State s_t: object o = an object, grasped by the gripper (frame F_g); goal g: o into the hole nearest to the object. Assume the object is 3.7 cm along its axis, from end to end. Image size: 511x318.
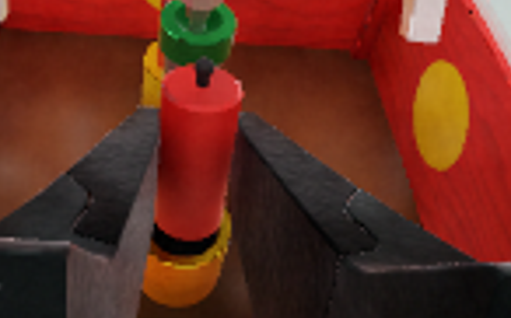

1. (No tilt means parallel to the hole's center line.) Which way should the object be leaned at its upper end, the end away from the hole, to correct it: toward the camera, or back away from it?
Toward the camera
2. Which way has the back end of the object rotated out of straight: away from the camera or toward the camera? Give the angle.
Away from the camera, 12°
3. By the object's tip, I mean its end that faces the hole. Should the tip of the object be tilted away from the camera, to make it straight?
Yes
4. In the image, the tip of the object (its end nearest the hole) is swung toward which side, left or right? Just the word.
right
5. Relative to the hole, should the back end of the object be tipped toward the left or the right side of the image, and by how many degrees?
Toward the right side, 2 degrees
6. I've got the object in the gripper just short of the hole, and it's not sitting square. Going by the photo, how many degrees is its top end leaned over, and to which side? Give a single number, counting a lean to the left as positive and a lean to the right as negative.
2°
